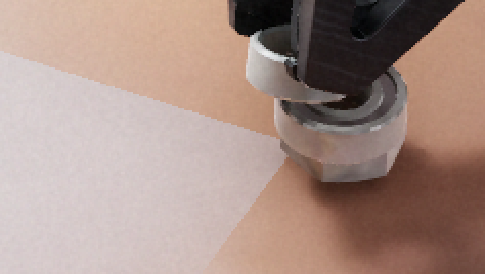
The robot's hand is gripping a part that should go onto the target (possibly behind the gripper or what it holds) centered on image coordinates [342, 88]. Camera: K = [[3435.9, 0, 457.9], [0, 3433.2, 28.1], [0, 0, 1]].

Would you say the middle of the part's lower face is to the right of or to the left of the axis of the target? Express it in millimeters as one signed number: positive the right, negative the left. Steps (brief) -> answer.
Leading end at (299, 83), target at (342, 88)
Gap along the axis ≈ 4.2 mm
Pushed straight on, it lands at (298, 103)
Its miss has a component of 42.5 px to the left
Scale that way ≈ 6.18 px/mm
Offset = 42.5 / 6.18 = 6.9 mm
Answer: -6.9
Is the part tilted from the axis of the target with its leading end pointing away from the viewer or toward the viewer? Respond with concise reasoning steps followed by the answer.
Leading end at (299, 83)
10 mm back along its center line: (307, 25)
If it were straight, that would be at (301, 34)
The difference has a component of 11.8 px away from the viewer
At about 3.92 px/mm, that's 11.8 / 3.92 = 3.0 mm
Its back end leans asin(3.0 / 10) = 17° that way, so its leading end points toward the viewer
Answer: toward
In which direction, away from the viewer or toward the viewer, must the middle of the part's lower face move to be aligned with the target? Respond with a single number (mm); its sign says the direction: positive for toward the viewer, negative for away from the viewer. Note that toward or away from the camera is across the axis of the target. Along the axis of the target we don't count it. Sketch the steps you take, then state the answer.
Leading end at (299, 83), target at (342, 88)
Gap along the axis ≈ 4.2 mm
Pushed straight on, it lands at (298, 103)
Its miss has a component of 16.4 px toward the viewer
Scale that way ≈ 3.95 px/mm
Offset = 16.4 / 3.95 = 4.2 mm
Answer: -4.2
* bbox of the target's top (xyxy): [275, 47, 408, 131]
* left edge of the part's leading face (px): (245, 76)
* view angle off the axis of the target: 50°
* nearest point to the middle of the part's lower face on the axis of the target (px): (342, 68)
